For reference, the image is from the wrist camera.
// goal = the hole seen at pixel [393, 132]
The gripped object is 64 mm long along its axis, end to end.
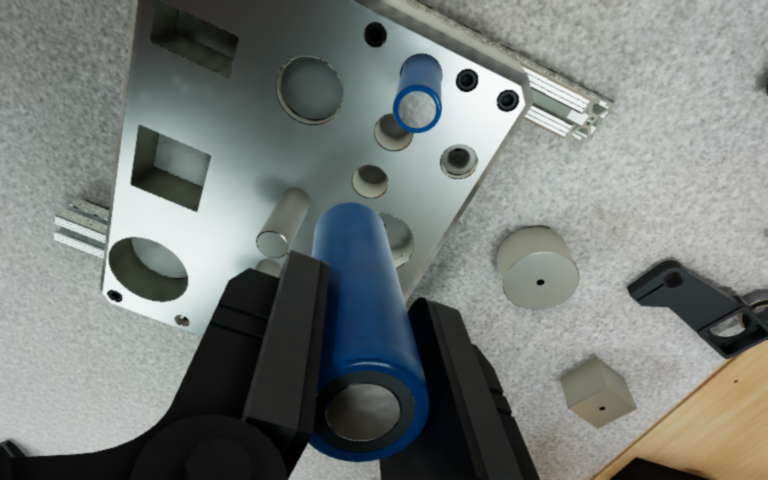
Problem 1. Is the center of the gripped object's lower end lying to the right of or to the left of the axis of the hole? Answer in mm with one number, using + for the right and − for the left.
-6.3
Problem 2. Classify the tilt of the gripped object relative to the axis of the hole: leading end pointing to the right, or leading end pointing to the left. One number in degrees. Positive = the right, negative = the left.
-8
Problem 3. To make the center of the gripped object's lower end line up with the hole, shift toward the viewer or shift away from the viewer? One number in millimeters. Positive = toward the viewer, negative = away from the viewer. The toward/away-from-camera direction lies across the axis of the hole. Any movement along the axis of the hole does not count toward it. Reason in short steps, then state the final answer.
Leading end at [350, 234], hole at [393, 132]
Gap along the axis ≈ 117.9 mm
Pushed straight in, it lands at [388, 99]
Its miss has a component of 31.1 px toward the viewer
Scale that way ≈ 2.05 px/mm
Offset = 31.1 / 2.05 = 15.2 mm
So: -15.2
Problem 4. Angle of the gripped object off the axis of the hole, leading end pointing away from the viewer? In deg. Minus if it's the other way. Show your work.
Leading end at [350, 234]
50 mm back along its center line: [359, 351]
If it were straight, that would be at [305, 394]
The difference has a component of 44.7 px toward the viewer
At about 4.06 px/mm, that's 44.7 / 4.06 = 11.0 mm
Its rear end leans asin(11.0 / 50) = 13° that way, so its leading end points away from the viewer
So: 13
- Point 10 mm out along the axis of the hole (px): [392, 140]
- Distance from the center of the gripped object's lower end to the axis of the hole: 16.5 mm
